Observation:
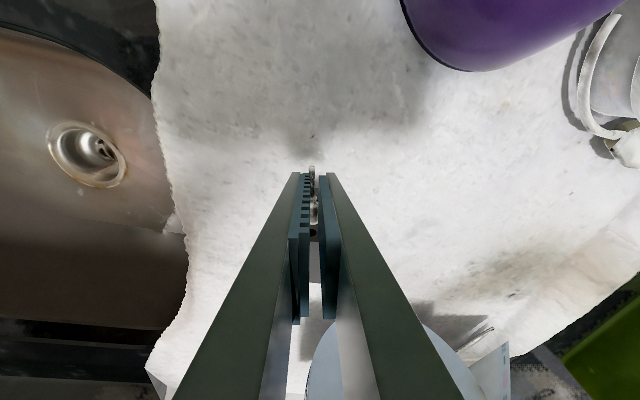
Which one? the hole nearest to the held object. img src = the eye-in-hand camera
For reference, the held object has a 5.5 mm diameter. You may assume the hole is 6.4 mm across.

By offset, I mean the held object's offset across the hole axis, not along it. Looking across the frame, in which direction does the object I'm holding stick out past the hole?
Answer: To the right.

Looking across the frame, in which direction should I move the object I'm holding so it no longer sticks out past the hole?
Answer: To the left.

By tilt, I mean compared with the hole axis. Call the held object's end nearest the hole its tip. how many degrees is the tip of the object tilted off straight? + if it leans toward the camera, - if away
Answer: -10°

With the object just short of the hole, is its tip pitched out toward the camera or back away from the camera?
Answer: Back away from the camera

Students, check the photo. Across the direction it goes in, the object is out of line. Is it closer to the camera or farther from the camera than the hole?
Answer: Closer

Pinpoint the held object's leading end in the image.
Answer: (313, 221)

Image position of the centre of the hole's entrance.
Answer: (310, 232)

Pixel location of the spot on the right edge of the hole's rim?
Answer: (316, 232)

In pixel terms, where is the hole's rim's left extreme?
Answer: (303, 233)

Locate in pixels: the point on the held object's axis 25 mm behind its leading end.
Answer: (311, 171)

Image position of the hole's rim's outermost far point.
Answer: (310, 228)

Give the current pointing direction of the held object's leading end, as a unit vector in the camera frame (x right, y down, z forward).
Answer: [0.00, 0.79, 0.61]

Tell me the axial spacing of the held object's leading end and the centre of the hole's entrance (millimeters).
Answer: 10.9 mm

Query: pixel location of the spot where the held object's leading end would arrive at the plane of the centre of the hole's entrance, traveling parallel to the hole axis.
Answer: (314, 241)

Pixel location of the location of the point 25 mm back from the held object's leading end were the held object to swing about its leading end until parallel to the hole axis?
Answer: (309, 166)
